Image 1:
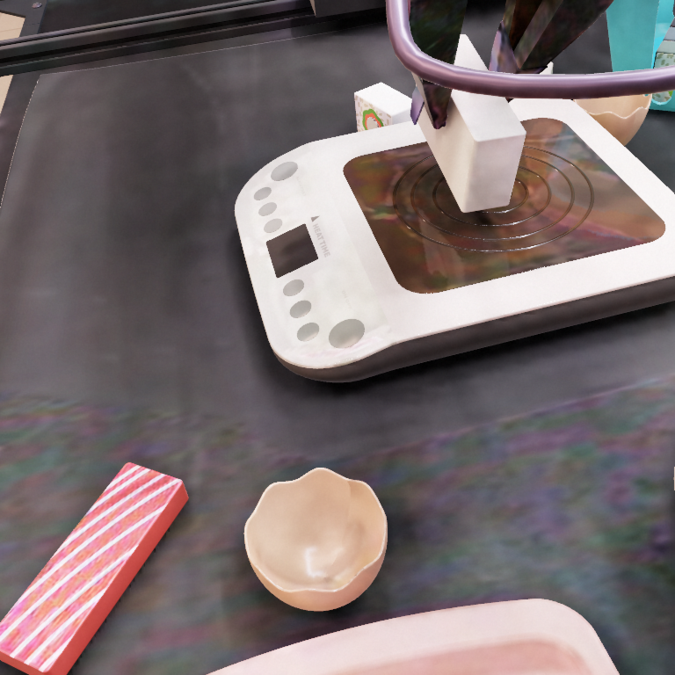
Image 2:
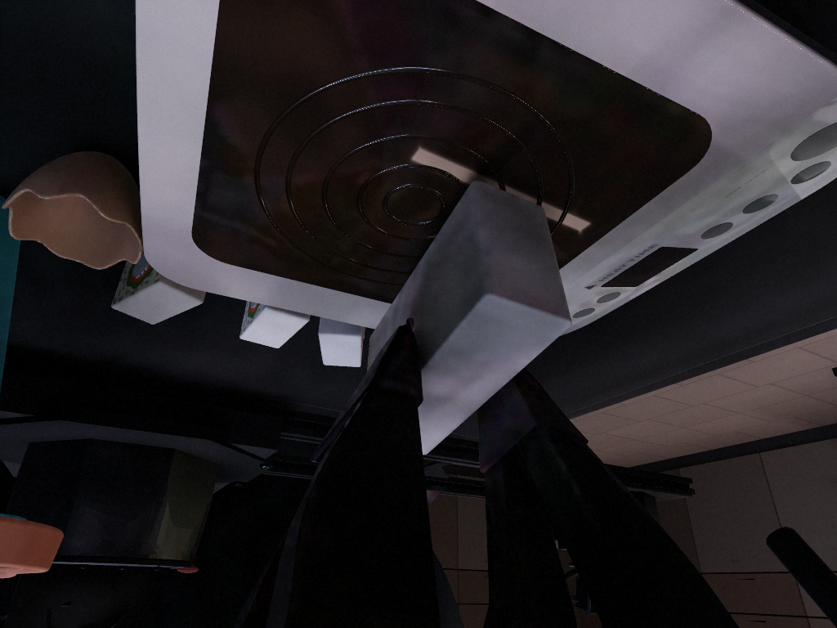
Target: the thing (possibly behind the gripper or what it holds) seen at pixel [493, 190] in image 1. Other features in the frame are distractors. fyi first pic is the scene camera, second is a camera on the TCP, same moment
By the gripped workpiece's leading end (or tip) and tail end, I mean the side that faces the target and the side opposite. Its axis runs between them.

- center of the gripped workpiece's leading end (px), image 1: (458, 156)
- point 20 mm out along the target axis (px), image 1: (494, 150)
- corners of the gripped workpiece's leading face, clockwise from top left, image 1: (411, 112), (454, 105), (509, 205), (462, 213)
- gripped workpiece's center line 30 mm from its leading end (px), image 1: (468, 97)
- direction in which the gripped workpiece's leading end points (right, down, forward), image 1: [-0.01, 0.61, 0.79]
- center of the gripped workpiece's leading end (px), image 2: (445, 282)
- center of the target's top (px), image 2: (408, 207)
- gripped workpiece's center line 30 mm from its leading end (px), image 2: (448, 369)
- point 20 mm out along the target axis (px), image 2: (406, 266)
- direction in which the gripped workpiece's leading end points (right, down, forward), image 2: [0.00, -0.77, 0.64]
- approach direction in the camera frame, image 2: [0.02, -0.88, 0.47]
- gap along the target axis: 0.018 m
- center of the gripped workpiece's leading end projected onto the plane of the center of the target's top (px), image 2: (445, 232)
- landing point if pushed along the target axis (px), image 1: (458, 191)
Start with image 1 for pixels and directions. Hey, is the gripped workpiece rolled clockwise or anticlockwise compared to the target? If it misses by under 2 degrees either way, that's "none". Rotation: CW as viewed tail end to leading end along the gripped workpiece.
none
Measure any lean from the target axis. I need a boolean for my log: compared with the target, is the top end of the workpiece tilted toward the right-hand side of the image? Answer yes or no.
yes
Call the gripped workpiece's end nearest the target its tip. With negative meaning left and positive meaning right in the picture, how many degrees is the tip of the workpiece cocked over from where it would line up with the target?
-8°
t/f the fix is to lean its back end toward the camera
false
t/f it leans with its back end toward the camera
true
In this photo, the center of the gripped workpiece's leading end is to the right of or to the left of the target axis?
left
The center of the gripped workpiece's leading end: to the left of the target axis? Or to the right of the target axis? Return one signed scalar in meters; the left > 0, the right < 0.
+0.015
